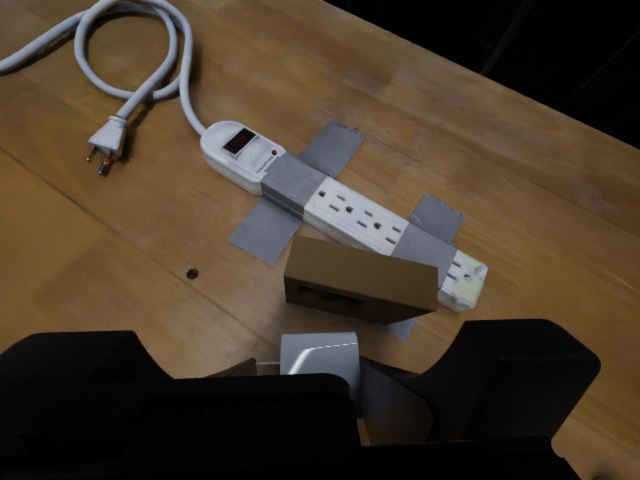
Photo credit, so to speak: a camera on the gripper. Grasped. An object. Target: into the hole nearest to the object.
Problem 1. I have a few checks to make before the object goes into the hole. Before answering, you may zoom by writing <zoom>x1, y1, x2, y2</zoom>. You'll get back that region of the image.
<zoom>230, 240, 380, 390</zoom>
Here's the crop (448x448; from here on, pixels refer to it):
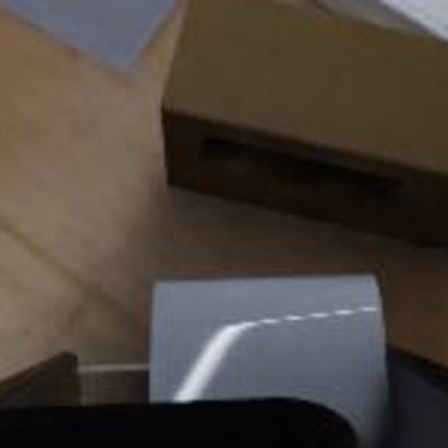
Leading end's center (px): (263, 279)
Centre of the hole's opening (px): (296, 171)
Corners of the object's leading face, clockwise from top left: (153, 279), (376, 272), (359, 279), (162, 286)
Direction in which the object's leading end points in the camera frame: [-0.04, -0.92, 0.40]
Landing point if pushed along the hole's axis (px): (286, 163)
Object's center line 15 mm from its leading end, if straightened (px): (247, 361)
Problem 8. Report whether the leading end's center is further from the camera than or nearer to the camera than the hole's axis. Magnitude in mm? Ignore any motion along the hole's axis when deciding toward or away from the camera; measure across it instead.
Hard to tell from this view: somewhere between 12.0 mm nearer and 1.0 mm further. A closer look or another angle would help.
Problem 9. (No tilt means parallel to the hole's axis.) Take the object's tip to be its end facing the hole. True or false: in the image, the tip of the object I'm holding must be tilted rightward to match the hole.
True
